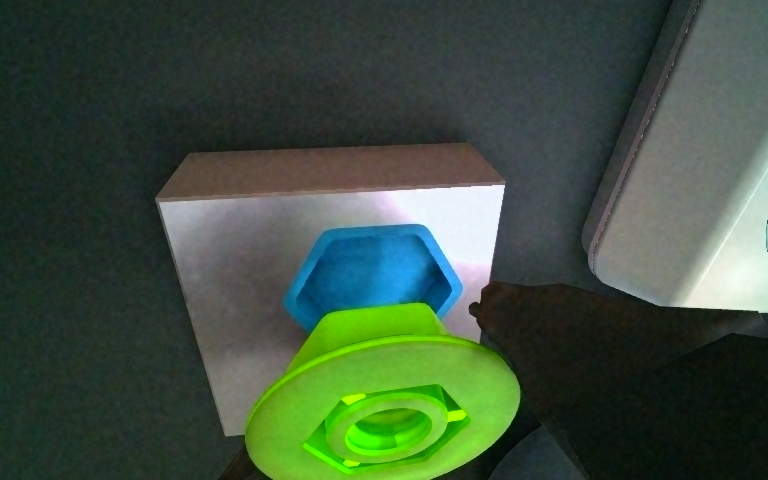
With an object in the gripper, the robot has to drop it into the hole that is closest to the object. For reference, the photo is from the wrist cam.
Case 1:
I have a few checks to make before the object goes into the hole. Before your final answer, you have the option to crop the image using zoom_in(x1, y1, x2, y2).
zoom_in(220, 180, 520, 480)
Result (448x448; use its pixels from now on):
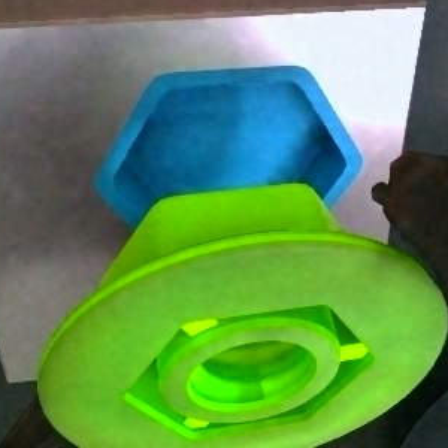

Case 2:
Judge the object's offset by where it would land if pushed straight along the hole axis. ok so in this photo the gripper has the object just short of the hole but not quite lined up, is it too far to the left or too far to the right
too far to the left

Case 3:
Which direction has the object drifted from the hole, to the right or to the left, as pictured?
It has drifted to the left.

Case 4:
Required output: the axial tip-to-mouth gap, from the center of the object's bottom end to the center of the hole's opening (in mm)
12.8

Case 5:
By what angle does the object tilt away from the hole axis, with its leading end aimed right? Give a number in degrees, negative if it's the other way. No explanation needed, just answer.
-1

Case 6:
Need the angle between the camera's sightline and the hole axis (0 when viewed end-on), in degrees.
39

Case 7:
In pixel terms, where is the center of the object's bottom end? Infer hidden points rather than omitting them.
(232, 267)

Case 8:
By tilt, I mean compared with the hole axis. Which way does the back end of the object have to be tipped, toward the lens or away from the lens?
Toward the lens

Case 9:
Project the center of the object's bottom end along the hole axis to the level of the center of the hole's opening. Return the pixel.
(220, 188)

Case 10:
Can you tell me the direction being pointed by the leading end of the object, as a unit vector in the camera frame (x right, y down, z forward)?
[-0.17, -0.61, 0.78]

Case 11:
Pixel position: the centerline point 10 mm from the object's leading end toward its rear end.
(249, 358)

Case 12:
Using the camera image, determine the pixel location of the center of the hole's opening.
(232, 173)

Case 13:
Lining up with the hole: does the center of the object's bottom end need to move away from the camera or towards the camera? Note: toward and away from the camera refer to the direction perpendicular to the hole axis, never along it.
Towards

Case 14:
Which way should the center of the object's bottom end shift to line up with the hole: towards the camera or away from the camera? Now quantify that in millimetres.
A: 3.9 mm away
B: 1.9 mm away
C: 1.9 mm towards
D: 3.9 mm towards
C
